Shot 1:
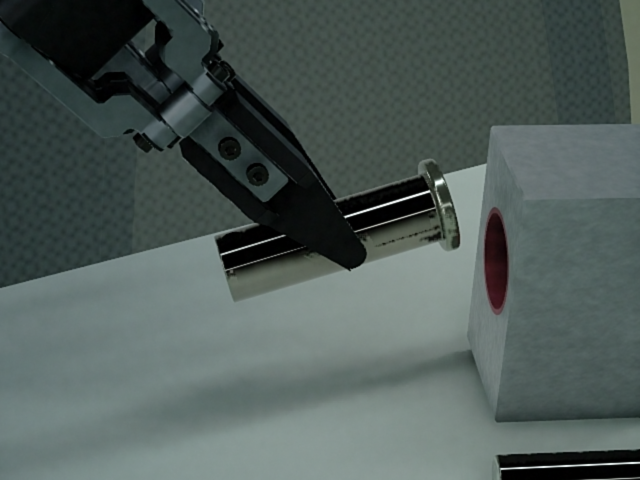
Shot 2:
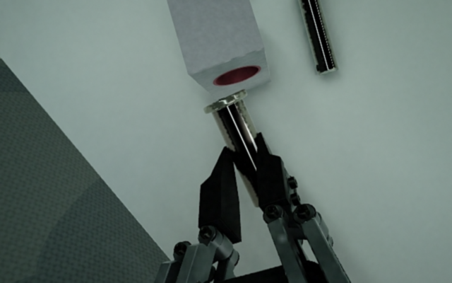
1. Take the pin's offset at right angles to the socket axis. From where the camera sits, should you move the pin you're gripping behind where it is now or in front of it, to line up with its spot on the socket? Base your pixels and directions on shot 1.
In front
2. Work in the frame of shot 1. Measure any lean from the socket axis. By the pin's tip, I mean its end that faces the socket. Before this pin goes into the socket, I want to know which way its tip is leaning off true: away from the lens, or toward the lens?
Toward the lens
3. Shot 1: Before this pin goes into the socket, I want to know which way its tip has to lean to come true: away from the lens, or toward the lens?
Away from the lens
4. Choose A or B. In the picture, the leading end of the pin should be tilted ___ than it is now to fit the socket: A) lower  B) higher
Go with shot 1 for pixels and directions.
A
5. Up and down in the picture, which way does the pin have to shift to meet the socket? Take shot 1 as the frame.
Down
